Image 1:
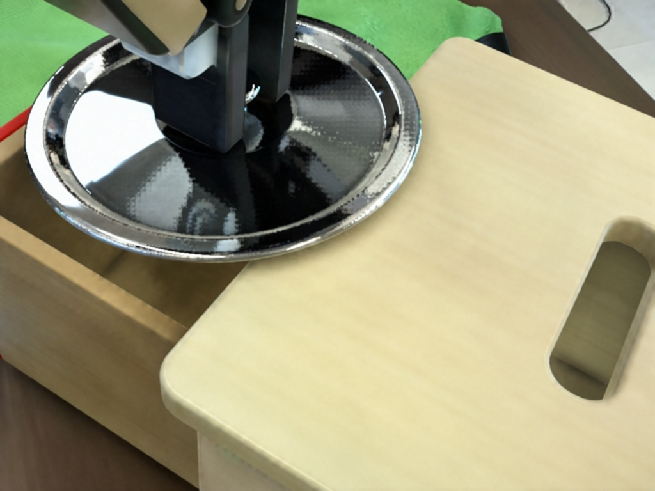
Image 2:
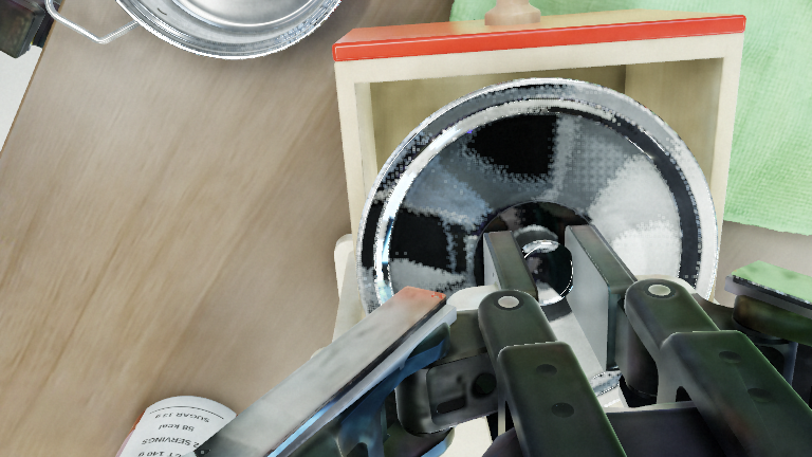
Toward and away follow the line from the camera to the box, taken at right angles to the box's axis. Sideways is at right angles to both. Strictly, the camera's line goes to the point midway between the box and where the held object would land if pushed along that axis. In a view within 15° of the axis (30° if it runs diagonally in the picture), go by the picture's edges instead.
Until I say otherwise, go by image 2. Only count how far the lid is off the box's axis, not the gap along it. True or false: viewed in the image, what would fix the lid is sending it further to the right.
True
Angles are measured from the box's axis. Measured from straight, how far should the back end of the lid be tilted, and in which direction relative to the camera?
6.0°, away from the camera
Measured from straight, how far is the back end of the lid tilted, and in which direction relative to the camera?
6.0°, toward the camera
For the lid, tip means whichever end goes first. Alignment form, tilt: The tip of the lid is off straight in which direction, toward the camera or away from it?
The tip is off straight by 6.0° away from the camera.
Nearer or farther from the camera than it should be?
nearer
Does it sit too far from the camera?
No.
